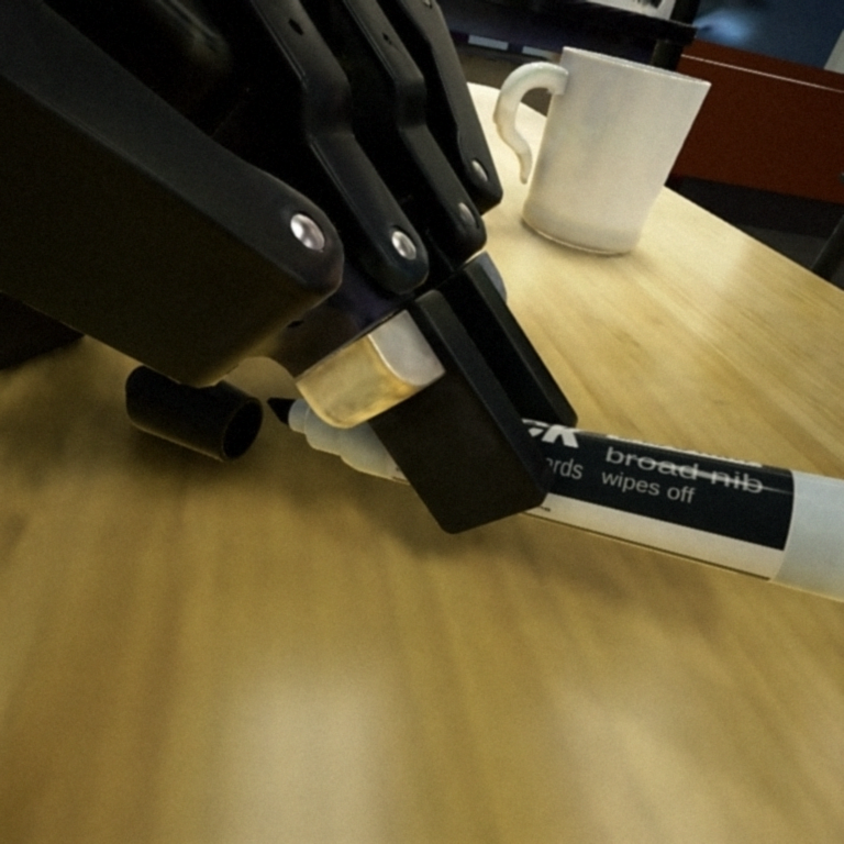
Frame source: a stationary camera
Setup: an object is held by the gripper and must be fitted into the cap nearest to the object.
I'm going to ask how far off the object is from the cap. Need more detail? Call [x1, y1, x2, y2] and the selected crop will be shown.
[170, 240, 410, 480]
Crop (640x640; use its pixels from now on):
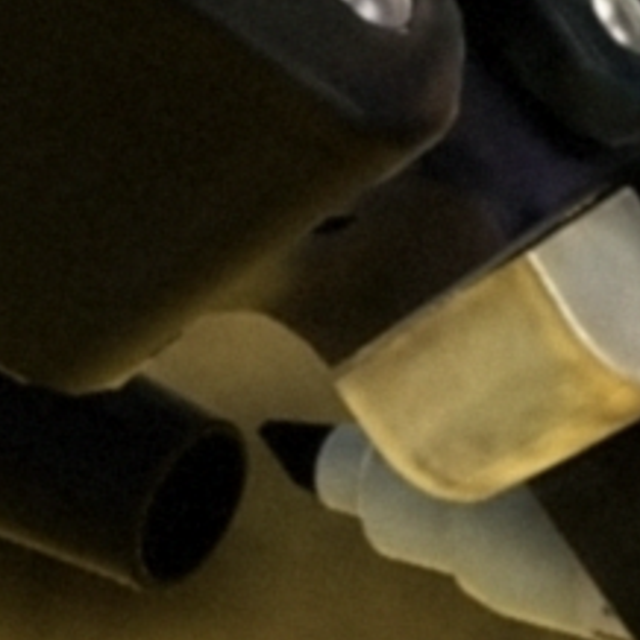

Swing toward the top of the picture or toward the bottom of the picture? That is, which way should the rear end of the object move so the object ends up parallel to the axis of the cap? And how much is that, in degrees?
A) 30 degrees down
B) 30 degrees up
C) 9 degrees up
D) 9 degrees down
D

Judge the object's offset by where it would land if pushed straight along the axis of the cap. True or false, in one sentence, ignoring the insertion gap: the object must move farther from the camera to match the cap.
True, it must move farther from the camera.

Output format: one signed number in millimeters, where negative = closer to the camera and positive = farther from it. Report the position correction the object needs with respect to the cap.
2.8

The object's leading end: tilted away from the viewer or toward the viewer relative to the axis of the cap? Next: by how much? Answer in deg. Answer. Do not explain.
Away, 8 degrees

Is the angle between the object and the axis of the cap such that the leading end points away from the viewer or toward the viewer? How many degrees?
Away, 8 degrees

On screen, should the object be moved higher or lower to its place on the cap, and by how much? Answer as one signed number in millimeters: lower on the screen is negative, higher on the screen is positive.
-7.4 mm

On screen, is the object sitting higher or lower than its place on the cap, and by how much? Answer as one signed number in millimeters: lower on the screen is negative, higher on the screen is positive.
+7.4 mm
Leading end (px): [266, 439]
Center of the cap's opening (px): [193, 507]
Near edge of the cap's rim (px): [154, 492]
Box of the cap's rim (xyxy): [140, 433, 242, 580]
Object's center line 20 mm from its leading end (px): [486, 490]
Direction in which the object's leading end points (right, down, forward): [-0.92, -0.20, 0.35]
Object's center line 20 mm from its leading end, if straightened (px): [483, 537]
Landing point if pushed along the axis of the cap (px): [218, 418]
